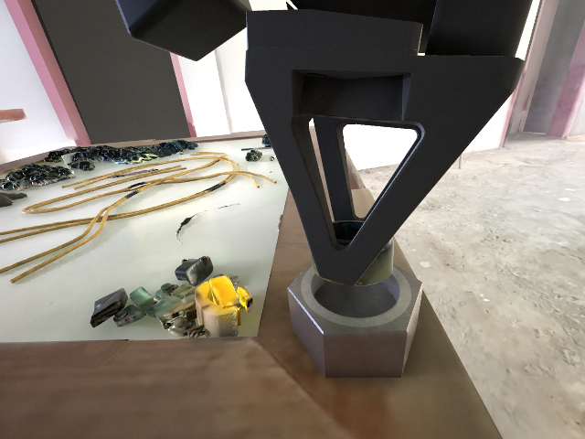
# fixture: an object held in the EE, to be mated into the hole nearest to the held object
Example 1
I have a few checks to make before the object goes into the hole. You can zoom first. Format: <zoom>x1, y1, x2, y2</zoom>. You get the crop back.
<zoom>270, 160, 430, 320</zoom>
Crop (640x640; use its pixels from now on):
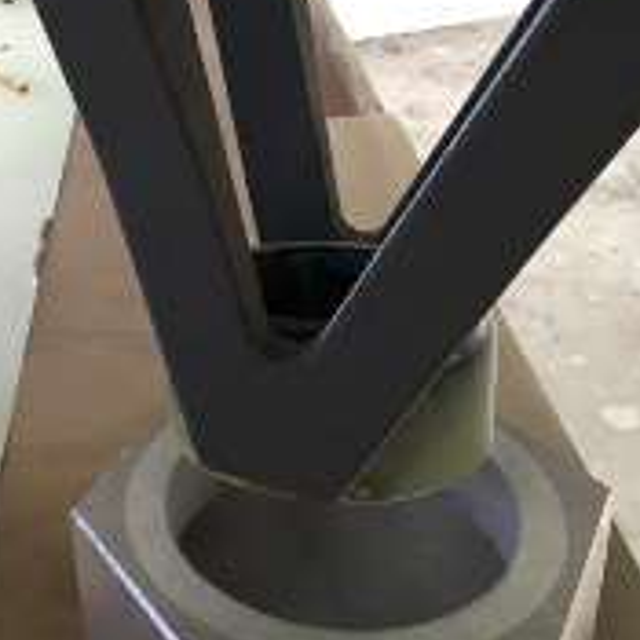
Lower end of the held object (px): (325, 430)
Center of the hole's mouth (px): (337, 498)
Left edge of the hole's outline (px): (165, 487)
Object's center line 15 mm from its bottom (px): (327, 305)
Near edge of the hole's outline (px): (336, 630)
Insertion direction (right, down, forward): [0.09, 0.89, 0.44]
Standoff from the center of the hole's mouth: 4 mm
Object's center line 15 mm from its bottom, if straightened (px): (326, 316)
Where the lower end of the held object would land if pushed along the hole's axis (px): (325, 460)
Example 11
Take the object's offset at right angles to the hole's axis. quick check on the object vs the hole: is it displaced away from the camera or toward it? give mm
away from the camera, 6 mm
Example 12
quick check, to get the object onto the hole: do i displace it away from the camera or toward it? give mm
toward the camera, 6 mm
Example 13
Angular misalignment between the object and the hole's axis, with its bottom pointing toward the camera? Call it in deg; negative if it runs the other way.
+11
